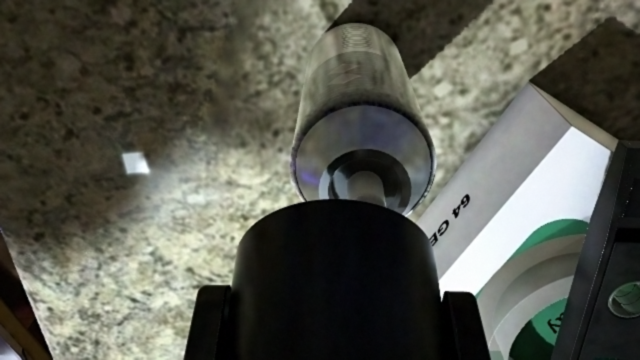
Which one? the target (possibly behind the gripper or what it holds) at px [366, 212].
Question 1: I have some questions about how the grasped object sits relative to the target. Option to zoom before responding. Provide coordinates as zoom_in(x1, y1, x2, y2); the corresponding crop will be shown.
zoom_in(140, 50, 450, 360)
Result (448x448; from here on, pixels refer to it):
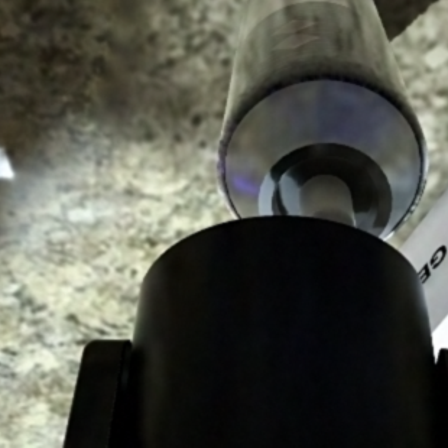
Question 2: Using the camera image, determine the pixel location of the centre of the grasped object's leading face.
(281, 310)
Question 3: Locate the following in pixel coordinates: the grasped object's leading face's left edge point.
(140, 313)
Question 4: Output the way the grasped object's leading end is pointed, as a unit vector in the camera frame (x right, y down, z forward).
[0.02, -0.71, 0.70]
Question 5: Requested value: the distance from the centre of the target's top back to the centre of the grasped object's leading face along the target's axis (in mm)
27.5 mm
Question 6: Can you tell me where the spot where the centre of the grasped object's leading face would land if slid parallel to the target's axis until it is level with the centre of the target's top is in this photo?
(282, 234)
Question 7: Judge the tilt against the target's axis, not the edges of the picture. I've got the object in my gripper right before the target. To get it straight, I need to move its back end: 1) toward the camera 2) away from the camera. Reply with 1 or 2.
1
